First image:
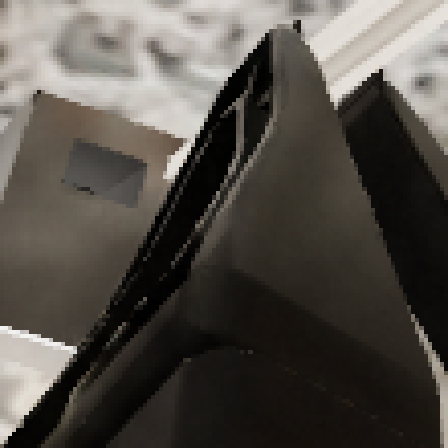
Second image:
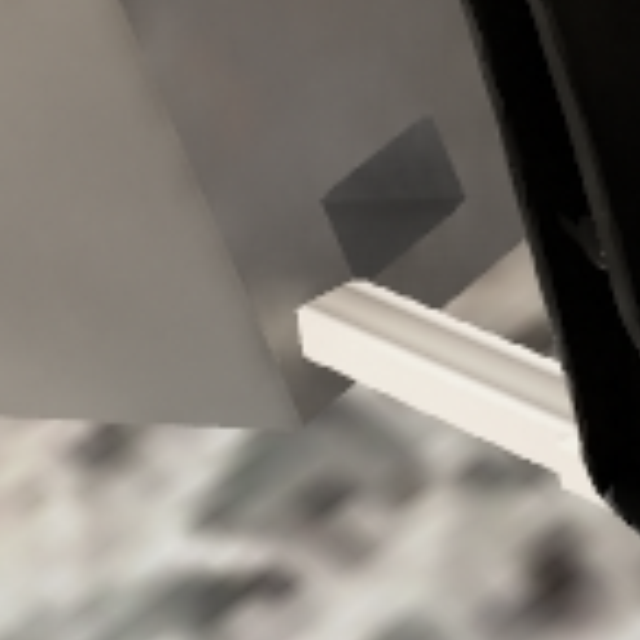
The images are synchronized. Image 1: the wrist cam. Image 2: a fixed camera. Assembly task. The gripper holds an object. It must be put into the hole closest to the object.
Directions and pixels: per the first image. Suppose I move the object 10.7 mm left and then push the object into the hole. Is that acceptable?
No. Swing the object's tail end 12° left and 11° toward the bottom of the picture, pivoting on its leading end. Twist it 7° counterclockwise, as seen from its tail end. Then make that move, and push it straight in.
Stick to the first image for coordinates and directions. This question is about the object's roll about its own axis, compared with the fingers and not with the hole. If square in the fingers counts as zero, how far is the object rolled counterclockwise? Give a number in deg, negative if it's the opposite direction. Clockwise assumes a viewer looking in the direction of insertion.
1
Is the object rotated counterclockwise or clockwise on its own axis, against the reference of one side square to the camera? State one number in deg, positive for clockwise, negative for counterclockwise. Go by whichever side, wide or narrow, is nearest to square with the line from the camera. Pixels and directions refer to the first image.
-32
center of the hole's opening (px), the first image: (105, 173)
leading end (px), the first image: (180, 177)
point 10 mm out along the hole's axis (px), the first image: (122, 160)
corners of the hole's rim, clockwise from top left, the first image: (76, 137), (148, 162), (135, 208), (61, 184)
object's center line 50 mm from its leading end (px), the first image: (374, 31)
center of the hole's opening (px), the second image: (394, 199)
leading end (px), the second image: (327, 314)
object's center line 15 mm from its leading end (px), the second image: (495, 389)
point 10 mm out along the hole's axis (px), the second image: (508, 195)
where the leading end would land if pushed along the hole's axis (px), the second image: (305, 314)
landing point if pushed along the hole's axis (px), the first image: (176, 179)
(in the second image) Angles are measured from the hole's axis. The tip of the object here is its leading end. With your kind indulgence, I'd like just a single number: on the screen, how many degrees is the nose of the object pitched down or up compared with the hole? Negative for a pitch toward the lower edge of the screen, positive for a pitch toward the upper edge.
+16°
